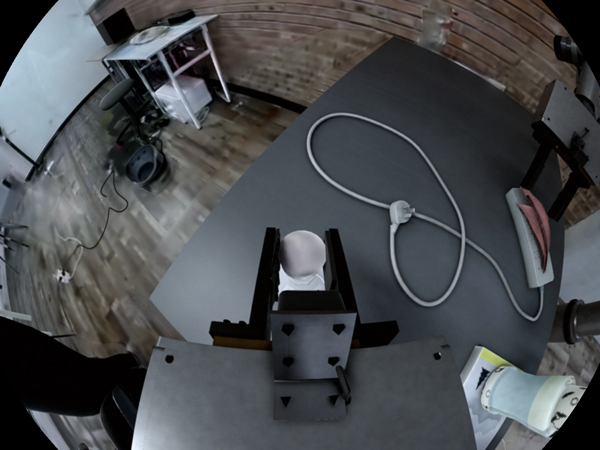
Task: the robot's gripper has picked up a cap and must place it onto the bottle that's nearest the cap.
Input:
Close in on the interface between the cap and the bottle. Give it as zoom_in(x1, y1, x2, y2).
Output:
zoom_in(270, 220, 370, 320)
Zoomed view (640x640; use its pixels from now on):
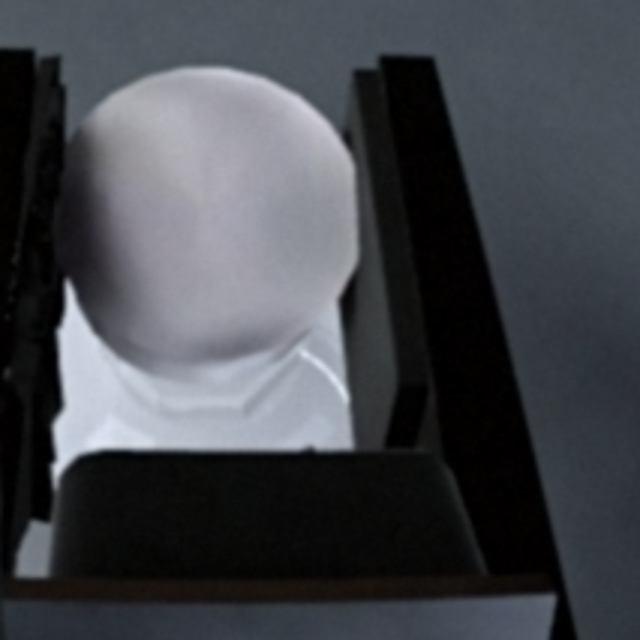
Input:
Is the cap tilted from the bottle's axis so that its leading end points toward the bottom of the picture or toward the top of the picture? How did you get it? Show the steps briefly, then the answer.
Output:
Leading end at [200, 258]
10 mm back along its center line: [204, 229]
If it were straight, that would be at [194, 239]
The difference has a component of 10.3 px toward the top of the picture
At about 8.58 px/mm, that's 10.3 / 8.58 = 1.2 mm
Its rear end leans asin(1.2 / 10) = 7° that way, so its leading end points toward the bottom of the picture
Answer: down
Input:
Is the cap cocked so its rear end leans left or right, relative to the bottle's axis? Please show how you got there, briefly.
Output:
Leading end at [200, 258]
10 mm back along its center line: [204, 229]
If it were straight, that would be at [194, 239]
The difference has a component of 9.6 px right
At about 8.86 px/mm, that's 9.6 / 8.86 = 1.1 mm
Its rear end leans asin(1.1 / 10) = 6° that way, so its leading end points left
Answer: right
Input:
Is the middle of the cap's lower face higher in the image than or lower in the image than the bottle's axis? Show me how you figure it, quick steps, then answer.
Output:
Leading end at [200, 258], bottle at [198, 308]
Gap along the axis ≈ 4.8 mm
Pushed straight on, it lands at [202, 266]
Its miss has a component of 41.6 px toward the top of the picture
Scale that way ≈ 7.98 px/mm
Offset = 41.6 / 7.98 = 5.2 mm
Answer: higher
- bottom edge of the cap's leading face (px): [201, 385]
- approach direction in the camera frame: [0.07, 0.36, 0.93]
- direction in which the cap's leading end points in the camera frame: [-0.04, 0.47, 0.88]
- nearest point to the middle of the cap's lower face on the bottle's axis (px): [196, 300]
